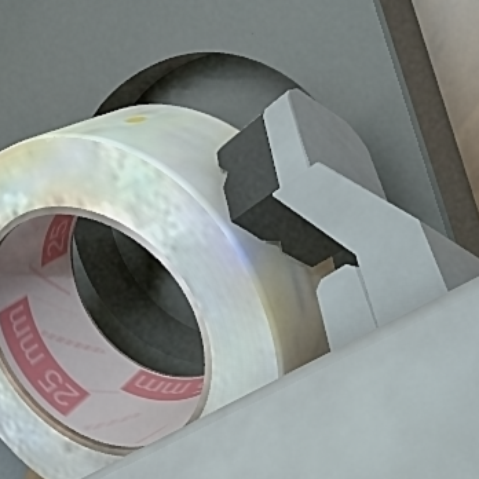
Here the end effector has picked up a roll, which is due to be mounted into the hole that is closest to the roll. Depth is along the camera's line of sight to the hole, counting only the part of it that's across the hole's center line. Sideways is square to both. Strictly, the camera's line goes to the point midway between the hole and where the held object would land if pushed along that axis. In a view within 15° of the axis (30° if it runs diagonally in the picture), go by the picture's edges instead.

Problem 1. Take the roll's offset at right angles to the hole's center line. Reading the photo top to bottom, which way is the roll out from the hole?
Toward the bottom
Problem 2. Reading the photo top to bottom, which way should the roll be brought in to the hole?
Toward the top
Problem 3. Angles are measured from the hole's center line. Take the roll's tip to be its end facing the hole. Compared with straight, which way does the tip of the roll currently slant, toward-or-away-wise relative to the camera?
Toward the camera
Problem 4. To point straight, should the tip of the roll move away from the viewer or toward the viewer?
away
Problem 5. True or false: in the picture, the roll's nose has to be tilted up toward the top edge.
False
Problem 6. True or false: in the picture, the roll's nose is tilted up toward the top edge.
True
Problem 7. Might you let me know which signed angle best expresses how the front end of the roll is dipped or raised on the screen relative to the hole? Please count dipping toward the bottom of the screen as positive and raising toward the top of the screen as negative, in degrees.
-4°
